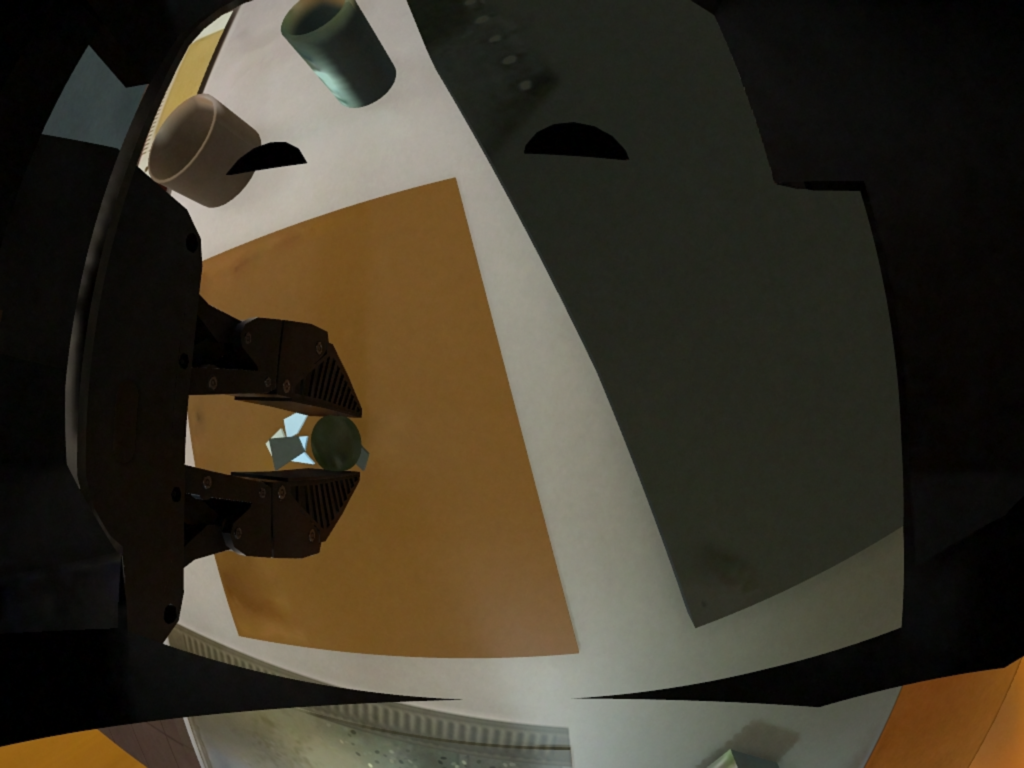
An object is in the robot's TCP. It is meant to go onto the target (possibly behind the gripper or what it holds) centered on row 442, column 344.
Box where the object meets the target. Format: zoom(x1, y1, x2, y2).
zoom(300, 400, 420, 520)
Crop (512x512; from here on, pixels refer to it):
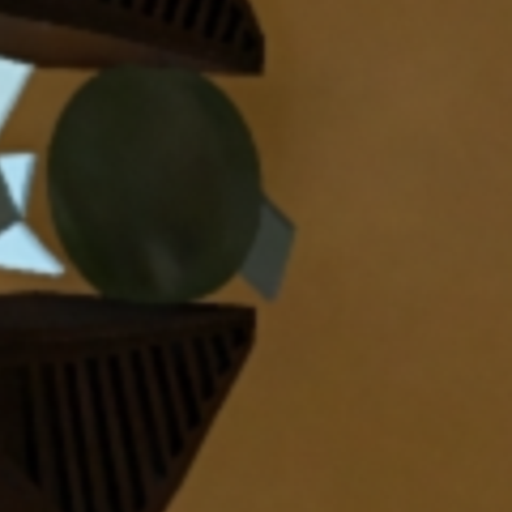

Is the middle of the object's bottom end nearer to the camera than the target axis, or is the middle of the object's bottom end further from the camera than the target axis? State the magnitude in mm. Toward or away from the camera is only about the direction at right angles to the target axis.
0 mm

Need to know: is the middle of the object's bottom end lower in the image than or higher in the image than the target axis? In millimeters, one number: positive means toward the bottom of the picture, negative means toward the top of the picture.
0

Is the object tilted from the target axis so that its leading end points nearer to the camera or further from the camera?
Nearer

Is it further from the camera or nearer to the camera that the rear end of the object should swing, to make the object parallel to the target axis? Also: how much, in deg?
Nearer, 10 degrees

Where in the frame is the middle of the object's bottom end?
(170, 183)

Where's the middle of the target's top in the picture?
(188, 180)

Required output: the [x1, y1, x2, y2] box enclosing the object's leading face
[83, 64, 264, 301]

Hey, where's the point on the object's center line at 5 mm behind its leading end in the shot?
(141, 186)

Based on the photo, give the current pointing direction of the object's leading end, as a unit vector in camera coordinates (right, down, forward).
[0.30, 0.03, 0.95]

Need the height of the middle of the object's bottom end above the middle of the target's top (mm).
5 mm

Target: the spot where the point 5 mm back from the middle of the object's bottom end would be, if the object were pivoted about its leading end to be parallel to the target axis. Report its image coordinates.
(148, 187)

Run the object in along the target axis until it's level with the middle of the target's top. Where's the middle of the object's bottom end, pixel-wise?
(191, 179)

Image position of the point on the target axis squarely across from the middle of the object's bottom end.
(167, 184)
